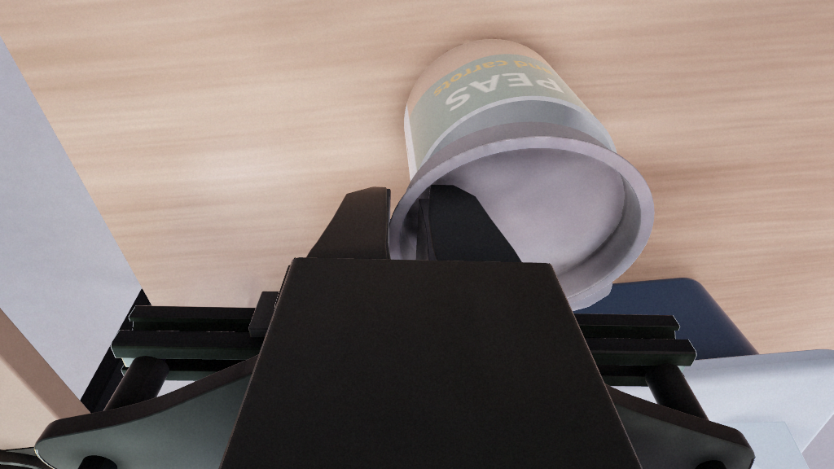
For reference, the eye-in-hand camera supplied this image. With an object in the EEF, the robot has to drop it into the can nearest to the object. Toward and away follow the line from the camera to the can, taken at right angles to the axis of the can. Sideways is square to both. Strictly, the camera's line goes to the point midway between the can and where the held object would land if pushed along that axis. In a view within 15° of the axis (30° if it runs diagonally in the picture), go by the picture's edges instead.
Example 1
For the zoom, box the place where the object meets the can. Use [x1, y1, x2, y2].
[250, 0, 660, 410]
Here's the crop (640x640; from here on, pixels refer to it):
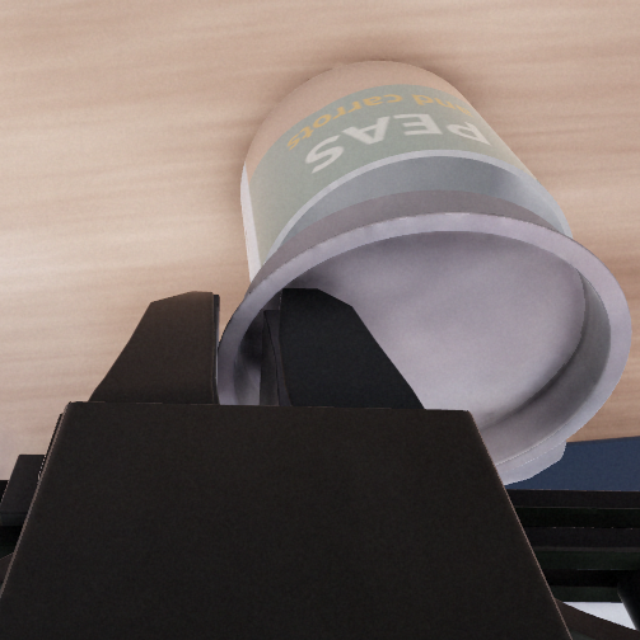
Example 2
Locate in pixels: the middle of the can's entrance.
[414, 304]
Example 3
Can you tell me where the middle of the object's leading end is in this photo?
[408, 335]
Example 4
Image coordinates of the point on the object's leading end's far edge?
[452, 431]
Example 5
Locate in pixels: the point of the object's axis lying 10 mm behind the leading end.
[416, 378]
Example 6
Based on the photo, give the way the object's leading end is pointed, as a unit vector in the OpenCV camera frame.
[-0.01, -0.73, 0.68]
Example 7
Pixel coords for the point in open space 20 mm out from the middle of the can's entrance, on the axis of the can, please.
[441, 366]
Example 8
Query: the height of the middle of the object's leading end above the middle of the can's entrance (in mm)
18 mm
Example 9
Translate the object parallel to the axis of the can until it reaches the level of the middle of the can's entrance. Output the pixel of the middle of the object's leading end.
[387, 282]
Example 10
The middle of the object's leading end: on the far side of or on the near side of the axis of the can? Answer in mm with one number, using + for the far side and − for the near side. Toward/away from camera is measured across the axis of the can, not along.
-7
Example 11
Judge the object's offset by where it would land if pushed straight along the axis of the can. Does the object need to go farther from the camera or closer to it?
Farther from the camera, by 7 mm.
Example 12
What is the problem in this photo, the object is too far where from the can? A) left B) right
A
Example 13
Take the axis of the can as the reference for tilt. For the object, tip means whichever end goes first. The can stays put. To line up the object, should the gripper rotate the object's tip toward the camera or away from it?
Rotate the tip 7.9° away from the camera.
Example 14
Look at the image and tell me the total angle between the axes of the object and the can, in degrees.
10.8 degrees
